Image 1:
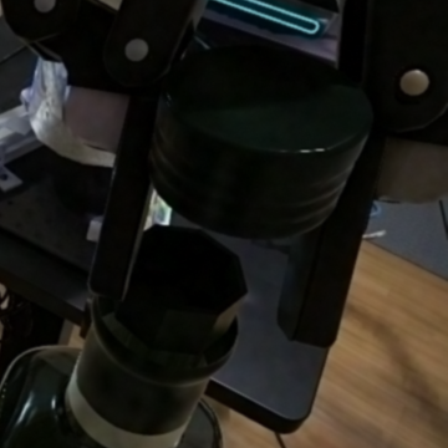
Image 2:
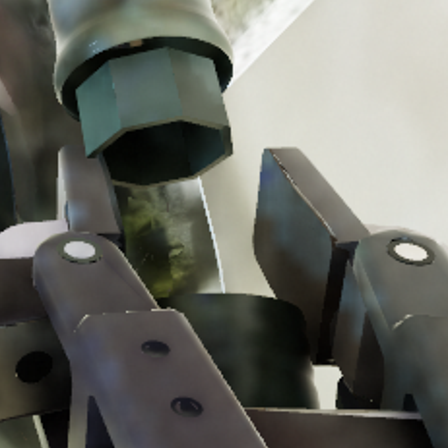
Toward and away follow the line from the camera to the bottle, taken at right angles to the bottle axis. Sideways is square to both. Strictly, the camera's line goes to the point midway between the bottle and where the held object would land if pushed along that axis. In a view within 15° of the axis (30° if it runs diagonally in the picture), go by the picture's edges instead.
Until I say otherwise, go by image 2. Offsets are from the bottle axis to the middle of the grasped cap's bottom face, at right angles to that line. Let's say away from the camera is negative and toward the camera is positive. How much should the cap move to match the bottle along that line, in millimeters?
+4.2 mm
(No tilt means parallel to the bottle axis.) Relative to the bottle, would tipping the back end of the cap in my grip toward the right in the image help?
Yes
